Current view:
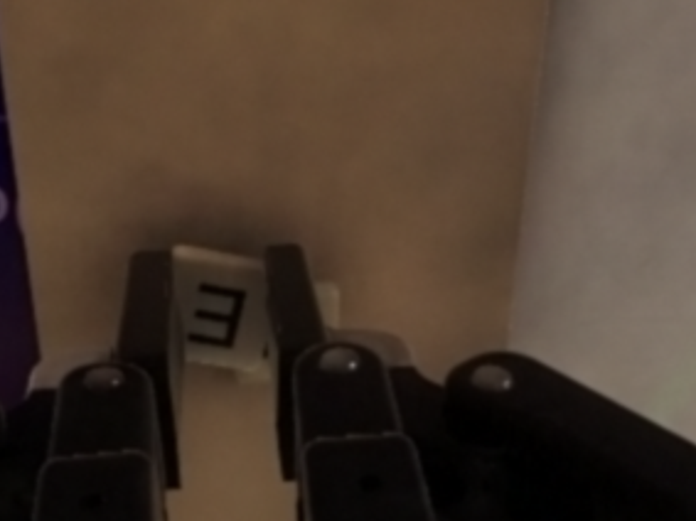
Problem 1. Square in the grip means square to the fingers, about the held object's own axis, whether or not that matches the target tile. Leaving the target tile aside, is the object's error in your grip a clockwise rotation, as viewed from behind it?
Yes
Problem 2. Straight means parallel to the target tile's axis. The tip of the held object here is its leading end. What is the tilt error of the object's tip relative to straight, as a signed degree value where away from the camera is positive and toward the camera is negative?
+5.6°
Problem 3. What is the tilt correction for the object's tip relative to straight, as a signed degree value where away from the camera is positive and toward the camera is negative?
-5.6°
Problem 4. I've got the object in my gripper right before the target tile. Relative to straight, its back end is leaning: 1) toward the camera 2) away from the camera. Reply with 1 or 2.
1
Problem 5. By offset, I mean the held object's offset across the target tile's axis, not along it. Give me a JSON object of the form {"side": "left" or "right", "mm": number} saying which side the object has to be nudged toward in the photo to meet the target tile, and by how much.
{"side": "right", "mm": 11}
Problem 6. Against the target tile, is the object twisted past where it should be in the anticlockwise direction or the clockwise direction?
clockwise
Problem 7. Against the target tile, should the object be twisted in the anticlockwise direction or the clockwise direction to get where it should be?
anticlockwise
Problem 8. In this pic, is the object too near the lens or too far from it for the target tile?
Too near
